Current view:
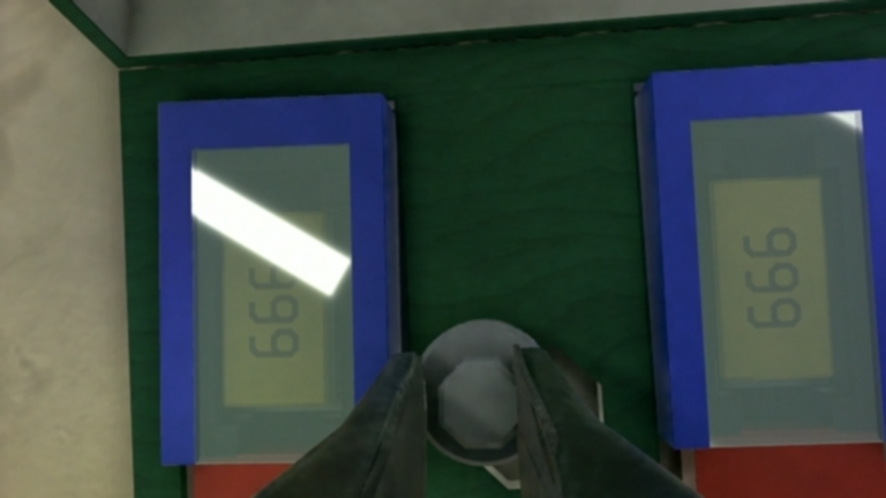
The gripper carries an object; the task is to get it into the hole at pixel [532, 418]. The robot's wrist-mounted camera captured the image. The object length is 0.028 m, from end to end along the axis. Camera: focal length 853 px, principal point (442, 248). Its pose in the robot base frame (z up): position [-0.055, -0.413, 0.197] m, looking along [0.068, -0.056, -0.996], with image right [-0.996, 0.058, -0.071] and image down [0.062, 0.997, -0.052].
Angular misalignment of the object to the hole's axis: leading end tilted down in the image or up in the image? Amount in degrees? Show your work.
Leading end at (484, 386)
20 mm back along its center line: (482, 399)
If it were straight, that would be at (482, 398)
The difference has a component of 0.3 px down in the image
At about 5.93 px/mm, that's 0.3 / 5.93 = 0.1 mm
Its back end leans asin(0.1 / 20) = 0° that way
Final answer: 0 degrees
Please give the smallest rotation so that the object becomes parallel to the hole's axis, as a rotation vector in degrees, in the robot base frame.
[0, 0, 0]
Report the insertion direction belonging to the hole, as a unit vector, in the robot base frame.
[0.00, 0.00, -1.00]
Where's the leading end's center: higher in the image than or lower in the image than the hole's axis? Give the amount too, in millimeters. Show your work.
Leading end at (484, 386), hole at (532, 418)
Gap along the axis ≈ 13.4 mm
Pushed straight in, it lands at (486, 379)
Its miss has a component of 38.9 px up in the image
Scale that way ≈ 4.83 px/mm
Offset = 38.9 / 4.83 = 8.1 mm
Final answer: higher, 8.1 mm
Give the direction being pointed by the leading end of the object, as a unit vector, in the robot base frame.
[0.00, 0.00, -1.00]
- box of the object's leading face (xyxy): [418, 318, 552, 454]
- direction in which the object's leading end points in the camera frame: [0.07, 0.05, 1.00]
